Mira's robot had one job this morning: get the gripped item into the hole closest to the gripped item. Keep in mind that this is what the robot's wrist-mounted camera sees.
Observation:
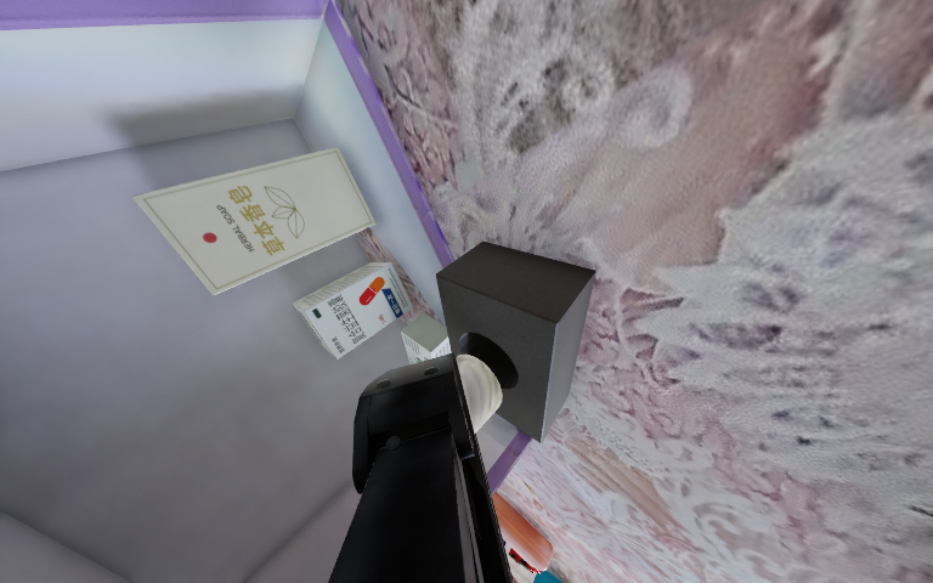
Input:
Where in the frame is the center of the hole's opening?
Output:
(486, 361)
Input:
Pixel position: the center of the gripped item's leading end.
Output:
(479, 379)
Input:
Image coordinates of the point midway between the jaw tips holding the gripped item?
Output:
(435, 400)
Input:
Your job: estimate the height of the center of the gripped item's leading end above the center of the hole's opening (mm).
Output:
9
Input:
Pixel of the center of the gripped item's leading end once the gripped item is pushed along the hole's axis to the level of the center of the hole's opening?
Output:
(489, 366)
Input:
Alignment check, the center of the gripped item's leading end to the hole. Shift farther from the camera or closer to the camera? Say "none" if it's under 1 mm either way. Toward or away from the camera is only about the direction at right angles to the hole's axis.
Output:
closer
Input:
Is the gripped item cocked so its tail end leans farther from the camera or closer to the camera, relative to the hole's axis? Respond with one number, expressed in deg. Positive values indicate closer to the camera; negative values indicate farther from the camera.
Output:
5
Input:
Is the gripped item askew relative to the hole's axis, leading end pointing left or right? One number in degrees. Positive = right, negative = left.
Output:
6
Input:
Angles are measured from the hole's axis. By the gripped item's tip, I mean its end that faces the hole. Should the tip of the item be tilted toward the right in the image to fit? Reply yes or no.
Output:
no
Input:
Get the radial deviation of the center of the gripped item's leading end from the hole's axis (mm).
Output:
3
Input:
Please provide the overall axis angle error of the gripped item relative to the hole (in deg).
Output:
8
